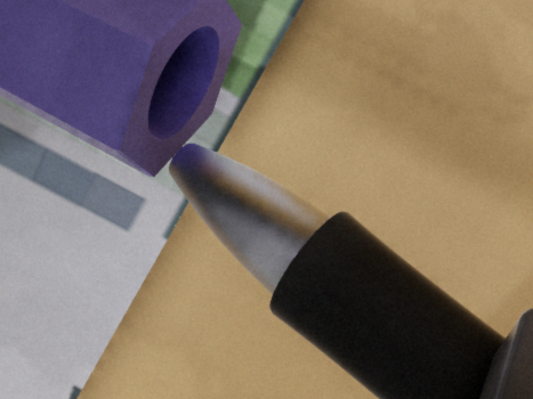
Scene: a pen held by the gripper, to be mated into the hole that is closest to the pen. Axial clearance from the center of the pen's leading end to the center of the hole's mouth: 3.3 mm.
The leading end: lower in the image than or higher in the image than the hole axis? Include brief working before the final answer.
Leading end at (179, 156), hole at (185, 83)
Gap along the axis ≈ 3.3 mm
Pushed straight in, it lands at (152, 142)
Its miss has a component of 67.2 px toward the bottom of the picture
Scale that way ≈ 9.72 px/mm
Offset = 67.2 / 9.72 = 6.9 mm
Final answer: lower
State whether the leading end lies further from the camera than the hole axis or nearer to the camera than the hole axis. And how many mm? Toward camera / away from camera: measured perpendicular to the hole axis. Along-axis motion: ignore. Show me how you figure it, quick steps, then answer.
Leading end at (179, 156), hole at (185, 83)
Gap along the axis ≈ 3.3 mm
Pushed straight in, it lands at (152, 142)
Its miss has a component of 1.3 px nearer to the camera
Scale that way ≈ 3.78 px/mm
Offset = 1.3 / 3.78 = 0.3 mm
Final answer: nearer, 0.3 mm
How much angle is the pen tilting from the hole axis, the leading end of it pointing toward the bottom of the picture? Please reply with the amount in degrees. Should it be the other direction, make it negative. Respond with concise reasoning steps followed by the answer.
Leading end at (179, 156)
30 mm back along its center line: (419, 350)
If it were straight, that would be at (448, 300)
The difference has a component of 58.3 px toward the bottom of the picture
At about 11.18 px/mm, that's 58.3 / 11.18 = 5.2 mm
Its tail end leans asin(5.2 / 30) = 10° that way, so its leading end points toward the top of the picture
Final answer: -10
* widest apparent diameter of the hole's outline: 125 px
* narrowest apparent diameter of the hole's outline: 49 px
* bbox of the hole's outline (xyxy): [147, 26, 219, 140]
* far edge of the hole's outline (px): (204, 95)
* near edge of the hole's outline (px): (162, 69)
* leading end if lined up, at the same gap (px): (211, 96)
